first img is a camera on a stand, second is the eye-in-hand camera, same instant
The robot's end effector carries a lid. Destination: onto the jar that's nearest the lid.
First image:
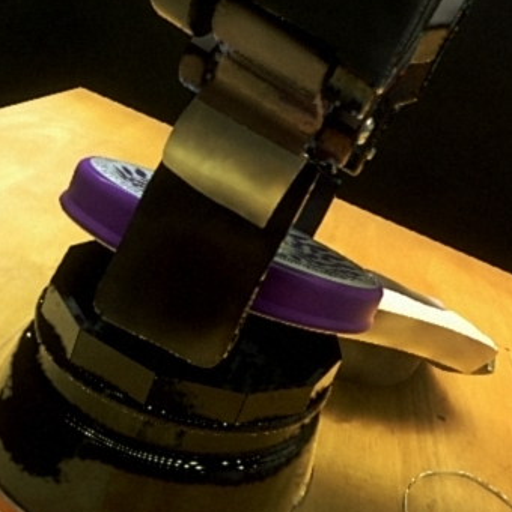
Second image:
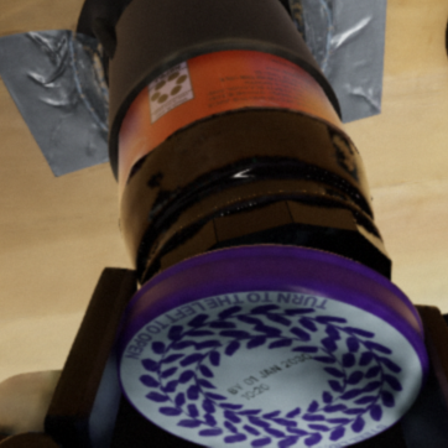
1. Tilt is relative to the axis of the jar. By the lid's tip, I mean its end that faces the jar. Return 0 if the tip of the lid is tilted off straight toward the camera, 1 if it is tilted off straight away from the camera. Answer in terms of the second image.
1
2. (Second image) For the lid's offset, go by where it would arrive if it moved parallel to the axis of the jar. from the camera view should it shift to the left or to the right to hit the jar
to the right
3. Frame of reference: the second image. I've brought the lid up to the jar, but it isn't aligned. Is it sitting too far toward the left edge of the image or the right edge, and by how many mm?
The left edge, 2.7 mm
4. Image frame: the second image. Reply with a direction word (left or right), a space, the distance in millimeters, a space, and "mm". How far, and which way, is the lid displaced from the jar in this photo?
left 2.7 mm
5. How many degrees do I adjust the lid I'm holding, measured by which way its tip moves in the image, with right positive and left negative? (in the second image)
-13°
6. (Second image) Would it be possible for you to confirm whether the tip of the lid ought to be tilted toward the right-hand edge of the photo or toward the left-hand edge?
It ought to be tilted toward the left-hand edge.
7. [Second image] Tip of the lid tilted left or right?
Right
